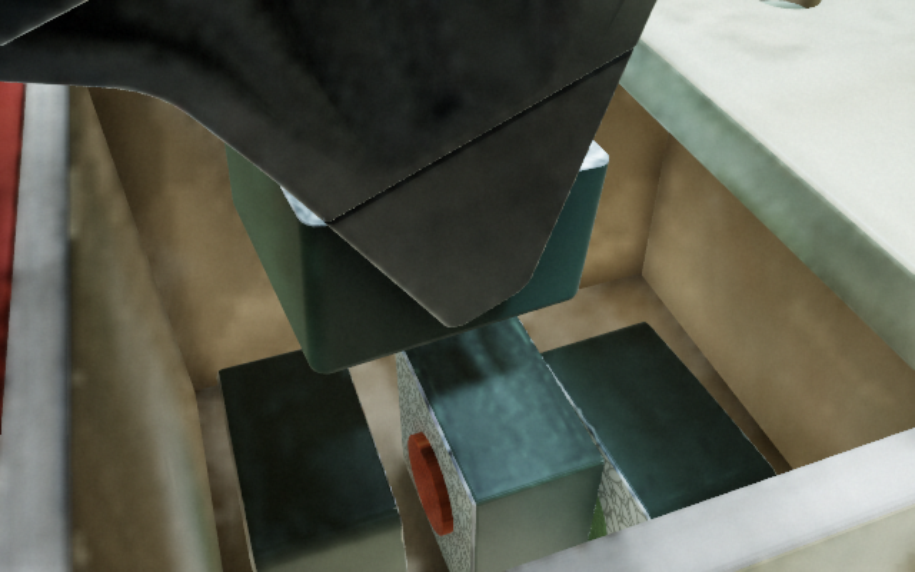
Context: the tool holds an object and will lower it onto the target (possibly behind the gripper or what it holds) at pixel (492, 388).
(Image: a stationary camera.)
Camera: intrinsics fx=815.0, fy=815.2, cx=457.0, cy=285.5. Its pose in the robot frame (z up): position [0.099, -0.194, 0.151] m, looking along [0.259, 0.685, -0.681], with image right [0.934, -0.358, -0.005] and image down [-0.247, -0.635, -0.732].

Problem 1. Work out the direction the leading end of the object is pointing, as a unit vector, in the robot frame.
[-0.09, 0.02, -1.00]
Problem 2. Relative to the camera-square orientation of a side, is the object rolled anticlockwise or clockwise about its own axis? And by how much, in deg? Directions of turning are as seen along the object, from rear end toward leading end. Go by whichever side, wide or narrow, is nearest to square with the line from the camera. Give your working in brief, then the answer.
Across its leading end, its midline runs from (266, 284) to (512, 225)
Square to the camera, that would run from (262, 246) to (528, 259)
So it's rolled about 24° anticlockwise
Answer: 24° anticlockwise
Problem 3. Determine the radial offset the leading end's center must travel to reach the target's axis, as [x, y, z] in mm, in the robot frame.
[11.8, -7.4, 0.0]
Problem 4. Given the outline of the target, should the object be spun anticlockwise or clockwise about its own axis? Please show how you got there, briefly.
Across its leading end, its midline runs from (266, 284) to (512, 225)
Matched to the target, that would run from (263, 276) to (517, 231)
So it's rolled about 5° anticlockwise
Answer: Clockwise
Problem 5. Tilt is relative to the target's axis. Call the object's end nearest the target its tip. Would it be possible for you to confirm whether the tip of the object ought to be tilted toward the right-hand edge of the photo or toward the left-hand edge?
It ought to be tilted toward the right-hand edge.
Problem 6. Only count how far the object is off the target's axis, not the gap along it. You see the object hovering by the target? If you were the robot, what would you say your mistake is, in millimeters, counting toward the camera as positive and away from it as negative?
-2.9 mm
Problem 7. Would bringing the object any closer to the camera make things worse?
No
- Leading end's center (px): (397, 253)
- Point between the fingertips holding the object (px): (426, 205)
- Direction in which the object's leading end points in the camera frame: [-0.08, 0.74, 0.67]
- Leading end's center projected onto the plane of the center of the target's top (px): (406, 376)
